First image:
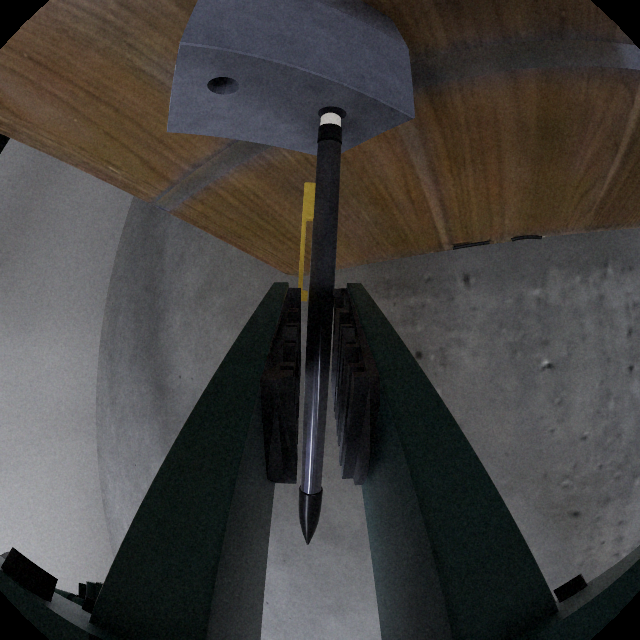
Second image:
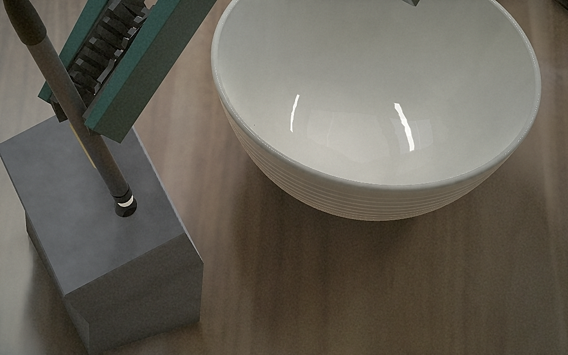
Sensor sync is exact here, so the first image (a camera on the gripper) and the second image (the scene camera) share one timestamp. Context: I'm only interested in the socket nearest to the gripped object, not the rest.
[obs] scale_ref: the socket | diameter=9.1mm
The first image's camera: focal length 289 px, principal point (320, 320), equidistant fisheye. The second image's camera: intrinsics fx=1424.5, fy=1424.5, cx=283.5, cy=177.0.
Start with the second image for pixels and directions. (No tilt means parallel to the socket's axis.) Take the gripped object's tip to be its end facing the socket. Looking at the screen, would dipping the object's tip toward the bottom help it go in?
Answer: No

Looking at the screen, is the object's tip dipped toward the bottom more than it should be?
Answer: Yes

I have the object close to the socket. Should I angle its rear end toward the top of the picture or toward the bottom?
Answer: Bottom

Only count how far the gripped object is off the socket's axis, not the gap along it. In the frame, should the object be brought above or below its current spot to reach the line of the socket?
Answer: Below

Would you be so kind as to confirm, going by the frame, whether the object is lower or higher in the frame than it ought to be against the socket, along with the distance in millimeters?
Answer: Higher, 2 mm
